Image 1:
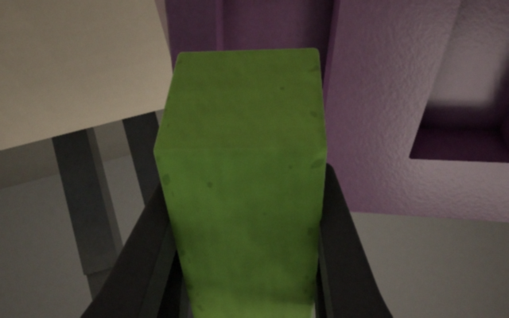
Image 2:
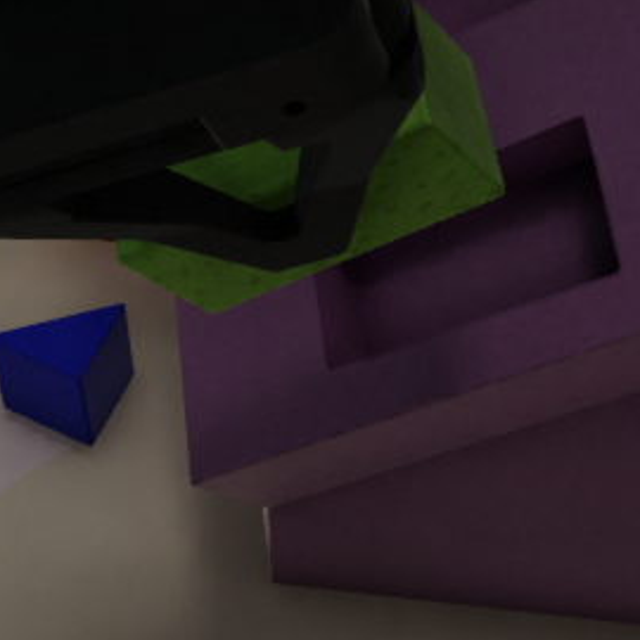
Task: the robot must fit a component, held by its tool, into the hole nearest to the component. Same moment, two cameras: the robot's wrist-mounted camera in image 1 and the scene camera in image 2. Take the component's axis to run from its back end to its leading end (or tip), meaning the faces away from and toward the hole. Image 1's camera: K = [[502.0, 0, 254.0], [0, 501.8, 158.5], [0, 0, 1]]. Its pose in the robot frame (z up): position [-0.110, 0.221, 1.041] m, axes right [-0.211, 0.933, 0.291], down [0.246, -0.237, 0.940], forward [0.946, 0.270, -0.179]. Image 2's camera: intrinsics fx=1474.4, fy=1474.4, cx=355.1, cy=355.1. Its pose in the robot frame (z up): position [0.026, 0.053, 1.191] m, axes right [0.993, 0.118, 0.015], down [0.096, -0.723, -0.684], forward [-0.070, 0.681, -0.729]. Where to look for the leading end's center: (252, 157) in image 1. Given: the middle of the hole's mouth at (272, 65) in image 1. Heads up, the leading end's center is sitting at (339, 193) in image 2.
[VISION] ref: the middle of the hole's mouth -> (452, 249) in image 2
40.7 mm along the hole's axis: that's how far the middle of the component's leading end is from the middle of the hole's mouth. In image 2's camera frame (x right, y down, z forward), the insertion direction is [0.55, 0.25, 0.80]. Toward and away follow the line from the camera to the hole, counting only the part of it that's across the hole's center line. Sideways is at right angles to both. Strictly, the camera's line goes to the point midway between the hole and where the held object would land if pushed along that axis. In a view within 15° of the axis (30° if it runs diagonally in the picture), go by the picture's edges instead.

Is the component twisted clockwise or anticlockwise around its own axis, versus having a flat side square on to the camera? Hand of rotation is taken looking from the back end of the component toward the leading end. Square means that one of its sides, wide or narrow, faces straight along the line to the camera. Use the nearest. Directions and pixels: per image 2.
clockwise
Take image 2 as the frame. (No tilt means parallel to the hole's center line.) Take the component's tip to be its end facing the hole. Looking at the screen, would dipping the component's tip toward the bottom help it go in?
No
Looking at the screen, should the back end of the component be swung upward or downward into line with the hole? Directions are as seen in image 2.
downward
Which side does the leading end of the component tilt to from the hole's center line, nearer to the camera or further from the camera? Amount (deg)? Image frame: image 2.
further, 1°
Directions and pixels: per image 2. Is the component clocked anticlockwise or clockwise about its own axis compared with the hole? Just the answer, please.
anticlockwise
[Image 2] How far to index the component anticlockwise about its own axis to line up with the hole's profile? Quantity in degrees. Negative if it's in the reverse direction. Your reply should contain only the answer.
-3
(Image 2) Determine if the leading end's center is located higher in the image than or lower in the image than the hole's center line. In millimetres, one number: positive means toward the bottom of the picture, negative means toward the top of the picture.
2.2
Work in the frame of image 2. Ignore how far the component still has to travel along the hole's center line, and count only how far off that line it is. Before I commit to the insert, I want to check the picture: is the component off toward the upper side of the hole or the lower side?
It's off toward the lower side in the picture.
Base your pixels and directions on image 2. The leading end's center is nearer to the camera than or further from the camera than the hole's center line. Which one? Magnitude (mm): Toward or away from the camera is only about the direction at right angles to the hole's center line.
nearer, 1.9 mm
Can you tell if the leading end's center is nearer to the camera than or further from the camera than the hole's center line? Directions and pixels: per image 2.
nearer
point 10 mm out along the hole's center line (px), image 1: (270, 85)
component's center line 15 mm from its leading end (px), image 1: (249, 208)
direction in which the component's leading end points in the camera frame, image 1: [0.04, -0.72, 0.70]
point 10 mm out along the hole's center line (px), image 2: (427, 233)
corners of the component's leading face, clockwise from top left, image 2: (193, 191), (475, 56), (508, 194), (210, 322)
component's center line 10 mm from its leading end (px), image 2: (310, 170)
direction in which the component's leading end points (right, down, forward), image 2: [0.50, 0.30, 0.81]
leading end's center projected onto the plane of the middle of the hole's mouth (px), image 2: (453, 262)
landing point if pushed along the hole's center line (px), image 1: (262, 64)
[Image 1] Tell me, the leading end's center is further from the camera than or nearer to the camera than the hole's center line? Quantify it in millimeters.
nearer, 0.2 mm
